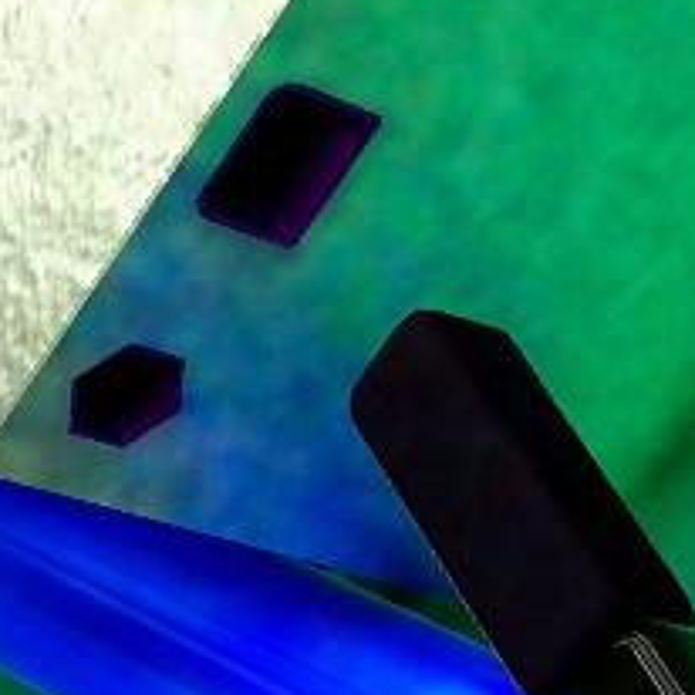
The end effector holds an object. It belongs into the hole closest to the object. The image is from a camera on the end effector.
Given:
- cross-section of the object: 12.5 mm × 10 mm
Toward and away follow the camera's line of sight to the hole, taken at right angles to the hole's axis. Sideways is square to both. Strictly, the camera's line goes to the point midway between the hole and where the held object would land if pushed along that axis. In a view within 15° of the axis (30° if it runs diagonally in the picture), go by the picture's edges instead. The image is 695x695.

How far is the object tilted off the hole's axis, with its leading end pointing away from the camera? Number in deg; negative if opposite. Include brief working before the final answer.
If it were straight, the object would be seen about 47° from end-on
It's seen about 49° from end-on
Its tail end leans 49 - 47 = 2° further from the camera, so its leading end points nearer to the camera
=> -2
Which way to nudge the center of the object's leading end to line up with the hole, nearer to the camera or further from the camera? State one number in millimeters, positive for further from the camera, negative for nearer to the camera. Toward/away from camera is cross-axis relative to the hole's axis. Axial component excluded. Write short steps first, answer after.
Leading end at (414, 357), hole at (286, 165)
Gap along the axis ≈ 30.4 mm
Pushed straight in, it lands at (272, 152)
Its miss has a component of 18.6 px nearer to the camera
Scale that way ≈ 8.34 px/mm
Offset = 18.6 / 8.34 = 2.2 mm
=> 2.2
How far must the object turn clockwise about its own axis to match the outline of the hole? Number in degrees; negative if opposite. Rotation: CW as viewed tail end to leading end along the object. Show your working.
Across its leading end, its midline runs from (376, 409) to (452, 305)
Matched to the hole, that would run from (374, 408) to (454, 305)
So it's rolled about 2° anticlockwise
=> 2
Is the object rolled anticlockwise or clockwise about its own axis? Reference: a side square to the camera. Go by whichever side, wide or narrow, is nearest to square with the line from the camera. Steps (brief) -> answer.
Across its leading end, its midline runs from (376, 409) to (452, 305)
Square to the camera, that would run from (355, 395) to (472, 319)
So it's rolled about 30° anticlockwise
=> Anticlockwise
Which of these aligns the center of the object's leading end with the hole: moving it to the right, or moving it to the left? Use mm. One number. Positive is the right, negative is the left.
0.4
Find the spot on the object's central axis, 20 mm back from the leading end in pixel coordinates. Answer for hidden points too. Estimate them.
(518, 517)
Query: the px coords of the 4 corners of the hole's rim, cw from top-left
(280, 84), (375, 122), (292, 242), (196, 207)
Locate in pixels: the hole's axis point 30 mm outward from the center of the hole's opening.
(426, 367)
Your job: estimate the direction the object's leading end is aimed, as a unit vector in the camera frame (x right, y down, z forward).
[-0.44, -0.67, 0.59]
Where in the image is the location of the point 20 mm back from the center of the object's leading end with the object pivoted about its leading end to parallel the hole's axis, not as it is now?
(518, 509)
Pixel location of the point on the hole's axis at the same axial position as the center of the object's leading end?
(428, 370)
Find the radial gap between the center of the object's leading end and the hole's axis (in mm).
2.3
